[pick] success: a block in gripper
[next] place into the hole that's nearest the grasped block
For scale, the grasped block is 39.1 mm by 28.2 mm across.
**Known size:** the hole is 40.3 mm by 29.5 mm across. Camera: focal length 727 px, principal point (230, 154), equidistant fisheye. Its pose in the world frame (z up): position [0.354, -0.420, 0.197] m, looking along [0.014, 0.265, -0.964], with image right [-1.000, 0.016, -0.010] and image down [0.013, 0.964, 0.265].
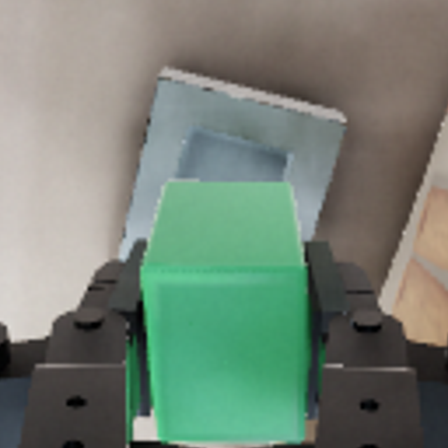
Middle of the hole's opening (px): (224, 209)
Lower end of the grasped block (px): (231, 260)
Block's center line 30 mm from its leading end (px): (229, 334)
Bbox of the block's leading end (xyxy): [163, 177, 295, 333]
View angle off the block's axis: 28°
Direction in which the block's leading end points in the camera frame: [0.01, -0.33, 0.94]
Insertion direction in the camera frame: [0.01, -0.26, 0.96]
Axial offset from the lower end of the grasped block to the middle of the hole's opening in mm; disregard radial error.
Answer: Can't tell exactly at this size: about 26 to 46 mm. A closer look would help.
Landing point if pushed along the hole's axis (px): (232, 209)
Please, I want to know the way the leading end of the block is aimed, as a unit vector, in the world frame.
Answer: [-0.01, -0.07, -1.00]
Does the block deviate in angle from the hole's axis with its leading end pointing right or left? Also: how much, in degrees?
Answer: 0°
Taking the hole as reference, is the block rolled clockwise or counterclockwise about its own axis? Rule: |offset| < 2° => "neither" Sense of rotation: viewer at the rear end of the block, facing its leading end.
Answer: Counterclockwise
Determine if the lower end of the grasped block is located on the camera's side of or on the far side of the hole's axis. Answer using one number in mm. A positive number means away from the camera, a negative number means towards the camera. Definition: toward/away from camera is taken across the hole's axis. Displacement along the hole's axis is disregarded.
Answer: 0.0
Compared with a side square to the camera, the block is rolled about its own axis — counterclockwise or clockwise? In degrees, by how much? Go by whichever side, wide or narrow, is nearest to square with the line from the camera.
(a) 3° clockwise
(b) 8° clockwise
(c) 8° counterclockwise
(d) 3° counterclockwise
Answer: d
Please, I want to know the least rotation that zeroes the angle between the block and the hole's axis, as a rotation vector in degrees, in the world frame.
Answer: [4, 0, 0]
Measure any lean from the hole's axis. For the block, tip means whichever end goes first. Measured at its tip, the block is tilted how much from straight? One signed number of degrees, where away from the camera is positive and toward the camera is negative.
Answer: -4°
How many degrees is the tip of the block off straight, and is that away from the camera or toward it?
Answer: 4°, toward the camera
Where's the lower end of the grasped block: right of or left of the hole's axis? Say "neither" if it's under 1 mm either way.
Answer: Right
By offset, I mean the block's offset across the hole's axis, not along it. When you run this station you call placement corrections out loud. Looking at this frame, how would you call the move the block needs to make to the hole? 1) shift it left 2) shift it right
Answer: 1
